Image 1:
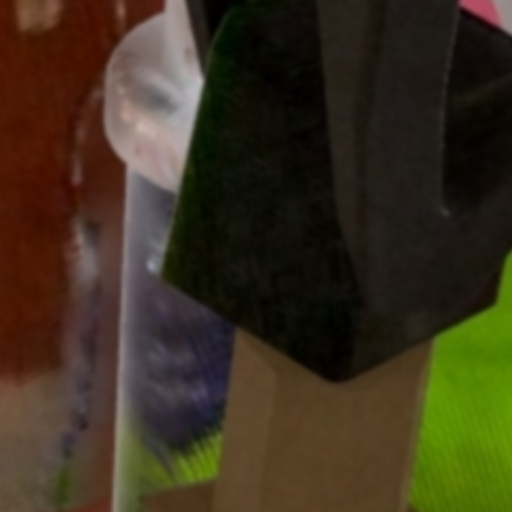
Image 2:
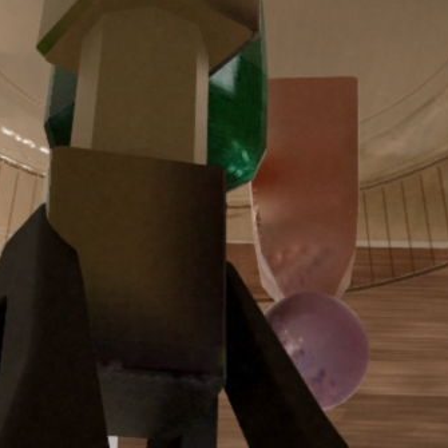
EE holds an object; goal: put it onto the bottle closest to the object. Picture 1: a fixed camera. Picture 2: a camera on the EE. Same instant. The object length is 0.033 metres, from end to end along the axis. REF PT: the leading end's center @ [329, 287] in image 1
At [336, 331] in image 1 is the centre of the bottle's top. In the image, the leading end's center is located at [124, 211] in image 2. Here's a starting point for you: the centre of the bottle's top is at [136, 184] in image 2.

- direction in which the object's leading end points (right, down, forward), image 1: [-0.19, 0.78, 0.59]
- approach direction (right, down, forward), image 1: [-0.13, 0.76, 0.63]

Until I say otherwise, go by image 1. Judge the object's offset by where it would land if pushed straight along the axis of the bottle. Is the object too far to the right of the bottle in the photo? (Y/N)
N
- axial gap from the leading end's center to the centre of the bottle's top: 5.3 mm
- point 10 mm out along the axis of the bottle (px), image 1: [347, 259]

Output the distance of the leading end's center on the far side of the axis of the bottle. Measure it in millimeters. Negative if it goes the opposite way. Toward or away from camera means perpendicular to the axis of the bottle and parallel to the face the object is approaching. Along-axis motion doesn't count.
0.9
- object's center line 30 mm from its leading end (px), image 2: [117, 382]
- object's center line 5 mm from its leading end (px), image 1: [337, 251]

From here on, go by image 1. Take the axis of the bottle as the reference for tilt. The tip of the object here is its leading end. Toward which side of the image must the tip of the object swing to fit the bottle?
Right

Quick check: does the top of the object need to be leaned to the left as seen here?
Yes.

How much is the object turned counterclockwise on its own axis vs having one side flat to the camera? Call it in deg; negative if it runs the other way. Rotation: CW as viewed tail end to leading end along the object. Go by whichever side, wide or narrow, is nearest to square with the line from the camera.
-32.9
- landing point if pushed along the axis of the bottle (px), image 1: [324, 325]
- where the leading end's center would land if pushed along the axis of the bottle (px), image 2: [126, 184]

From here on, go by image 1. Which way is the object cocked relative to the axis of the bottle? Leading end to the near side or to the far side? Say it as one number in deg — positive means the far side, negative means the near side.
-2.9

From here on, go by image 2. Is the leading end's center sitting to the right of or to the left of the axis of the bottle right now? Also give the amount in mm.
left, 1.8 mm

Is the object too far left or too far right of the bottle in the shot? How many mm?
Left, 1.8 mm
